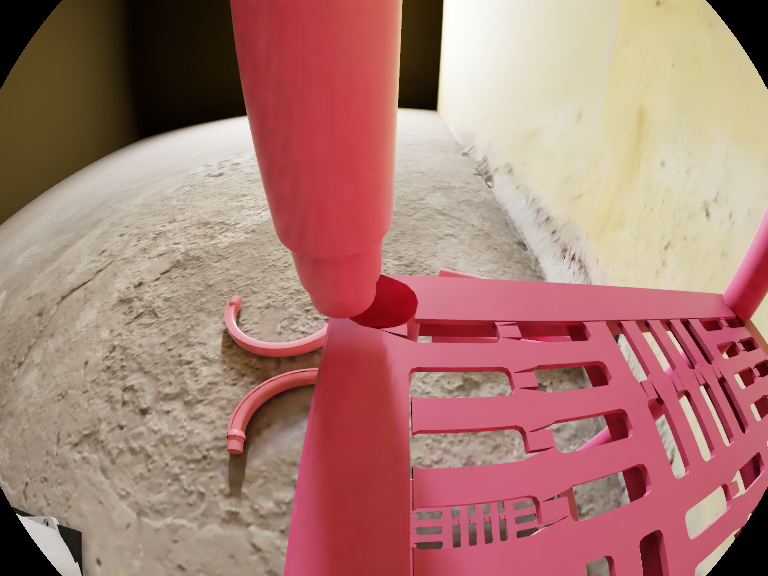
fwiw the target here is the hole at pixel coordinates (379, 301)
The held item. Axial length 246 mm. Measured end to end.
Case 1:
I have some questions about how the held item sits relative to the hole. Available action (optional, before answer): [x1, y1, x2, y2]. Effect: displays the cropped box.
[170, 0, 590, 420]
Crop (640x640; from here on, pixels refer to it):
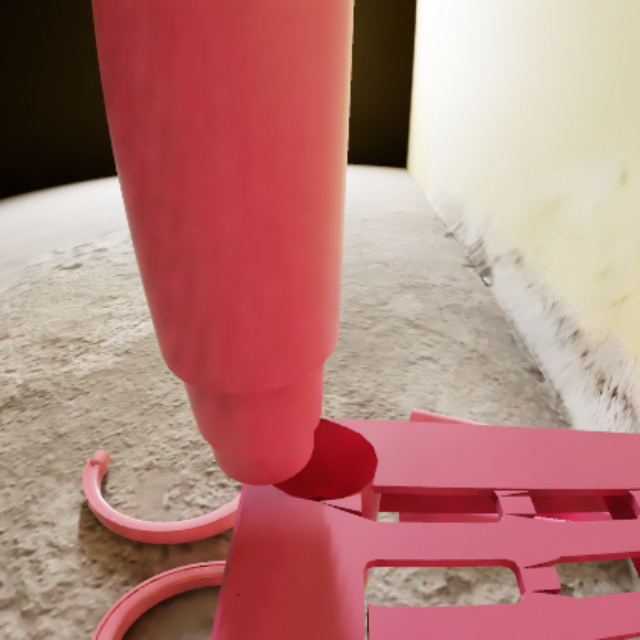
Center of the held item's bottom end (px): (263, 443)
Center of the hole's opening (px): (319, 458)
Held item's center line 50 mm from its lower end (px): (231, 148)
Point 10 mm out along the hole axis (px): (320, 415)
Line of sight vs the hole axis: 48 deg
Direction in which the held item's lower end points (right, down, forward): [-0.02, 0.64, 0.77]
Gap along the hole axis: 4.3 mm
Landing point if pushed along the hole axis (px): (264, 461)

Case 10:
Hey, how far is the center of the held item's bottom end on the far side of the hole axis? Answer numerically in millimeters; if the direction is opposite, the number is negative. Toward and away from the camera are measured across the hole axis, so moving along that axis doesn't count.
-0.2

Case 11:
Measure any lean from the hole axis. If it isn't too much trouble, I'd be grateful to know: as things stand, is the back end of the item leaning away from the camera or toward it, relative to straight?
Toward

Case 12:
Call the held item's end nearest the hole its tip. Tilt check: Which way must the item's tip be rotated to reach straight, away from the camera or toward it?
The tip must be rotated 11° toward the camera.

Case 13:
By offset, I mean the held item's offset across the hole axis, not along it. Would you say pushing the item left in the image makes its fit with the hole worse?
Yes

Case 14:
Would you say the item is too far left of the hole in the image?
Yes
